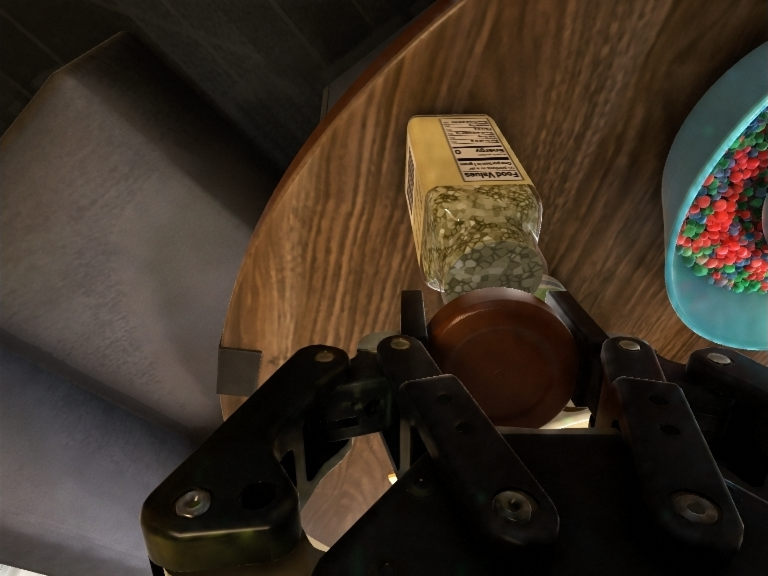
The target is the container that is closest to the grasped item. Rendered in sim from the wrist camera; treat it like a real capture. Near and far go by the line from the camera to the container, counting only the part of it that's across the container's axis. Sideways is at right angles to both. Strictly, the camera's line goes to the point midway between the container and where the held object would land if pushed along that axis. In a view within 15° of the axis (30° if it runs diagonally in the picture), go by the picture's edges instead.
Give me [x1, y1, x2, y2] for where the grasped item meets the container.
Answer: [390, 170, 660, 440]
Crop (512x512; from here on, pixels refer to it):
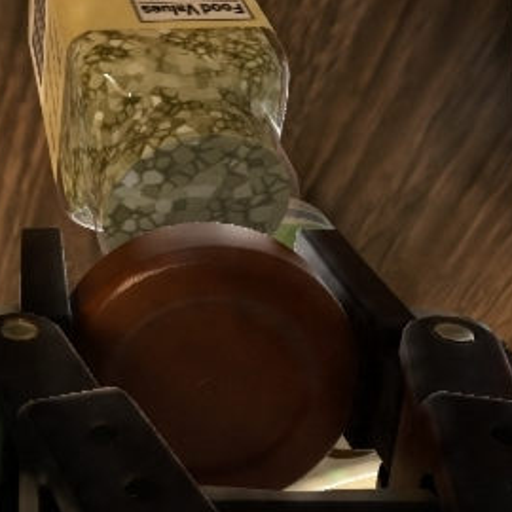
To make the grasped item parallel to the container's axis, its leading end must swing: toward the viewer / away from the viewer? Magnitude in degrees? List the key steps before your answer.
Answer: If it were straight, the grasped item would be seen about 50° from end-on
It's seen about 29° from end-on
Its tail end leans 50 - 29 = 21° toward the viewer, so its leading end points away from the viewer
=> 21 degrees toward
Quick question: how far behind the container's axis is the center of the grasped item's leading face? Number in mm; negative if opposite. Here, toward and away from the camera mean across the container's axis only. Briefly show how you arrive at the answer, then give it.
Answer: Leading end at (194, 353), container at (197, 216)
Gap along the axis ≈ 28.6 mm
Pushed straight on, it lands at (157, 236)
Its miss has a component of 6.2 px away from the viewer
Scale that way ≈ 4.05 px/mm
Offset = 6.2 / 4.05 = 1.5 mm
=> 1.5
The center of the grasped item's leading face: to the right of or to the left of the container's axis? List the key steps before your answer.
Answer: Leading end at (194, 353), container at (197, 216)
Gap along the axis ≈ 28.6 mm
Pushed straight on, it lands at (157, 236)
Its miss has a component of 43.7 px to the left
Scale that way ≈ 5.61 px/mm
Offset = 43.7 / 5.61 = 7.8 mm
=> Left
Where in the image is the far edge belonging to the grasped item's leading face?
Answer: (237, 466)
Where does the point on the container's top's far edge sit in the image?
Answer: (219, 284)
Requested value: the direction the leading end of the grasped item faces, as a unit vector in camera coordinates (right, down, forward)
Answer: [0.04, -0.33, 0.94]
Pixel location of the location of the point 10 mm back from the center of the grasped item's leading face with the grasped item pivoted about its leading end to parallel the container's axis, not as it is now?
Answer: (210, 403)
